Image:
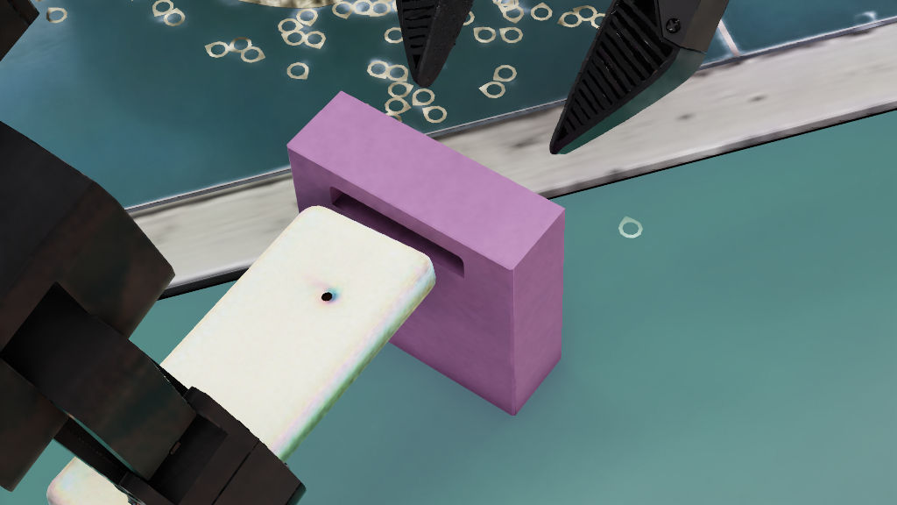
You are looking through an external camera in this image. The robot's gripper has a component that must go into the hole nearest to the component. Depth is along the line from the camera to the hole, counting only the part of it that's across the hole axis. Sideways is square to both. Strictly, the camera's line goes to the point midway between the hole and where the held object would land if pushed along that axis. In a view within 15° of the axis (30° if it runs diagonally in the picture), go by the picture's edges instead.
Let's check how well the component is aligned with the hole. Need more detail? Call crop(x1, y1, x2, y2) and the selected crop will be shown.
crop(130, 30, 560, 460)
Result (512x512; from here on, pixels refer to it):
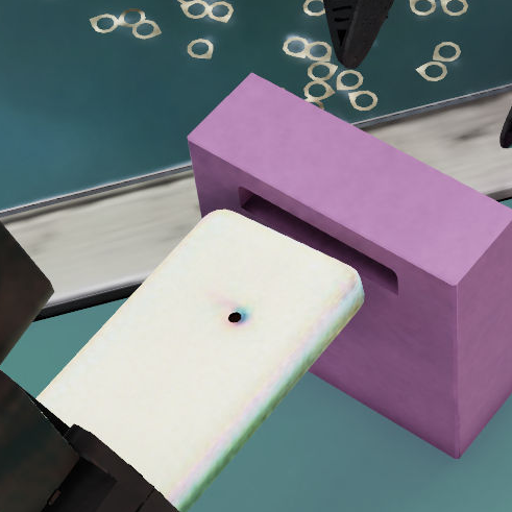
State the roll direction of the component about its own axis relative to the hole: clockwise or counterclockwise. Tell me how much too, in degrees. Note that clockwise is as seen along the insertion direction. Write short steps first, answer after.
Across its leading end, its midline runs from (225, 213) to (364, 278)
Matched to the hole, that would run from (223, 206) to (365, 285)
So it's rolled about 7° counterclockwise
So: 7° counterclockwise
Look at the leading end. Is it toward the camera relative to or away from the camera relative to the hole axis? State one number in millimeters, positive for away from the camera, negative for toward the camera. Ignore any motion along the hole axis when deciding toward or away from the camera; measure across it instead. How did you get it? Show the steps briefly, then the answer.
Leading end at (293, 245), hole at (317, 239)
Gap along the axis ≈ 9.1 mm
Pushed straight in, it lands at (315, 221)
Its miss has a component of 11.4 px toward the camera
Scale that way ≈ 1.8 px/mm
Offset = 11.4 / 1.8 = 6.3 mm
So: -6.3
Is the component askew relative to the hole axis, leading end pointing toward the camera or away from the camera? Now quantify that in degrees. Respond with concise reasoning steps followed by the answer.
Leading end at (293, 245)
50 mm back along its center line: (169, 384)
If it were straight, that would be at (167, 380)
The difference has a component of 1.7 px away from the camera
At about 1.52 px/mm, that's 1.7 / 1.52 = 1.1 mm
Its tail end leans asin(1.1 / 50) = 1° that way, so its leading end points toward the camera
So: 1° toward
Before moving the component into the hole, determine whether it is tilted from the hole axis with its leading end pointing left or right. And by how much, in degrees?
1° left
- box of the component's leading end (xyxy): [222, 203, 367, 288]
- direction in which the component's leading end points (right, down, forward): [0.58, -0.68, 0.45]
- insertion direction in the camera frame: [0.59, -0.66, 0.47]
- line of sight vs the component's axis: 65°
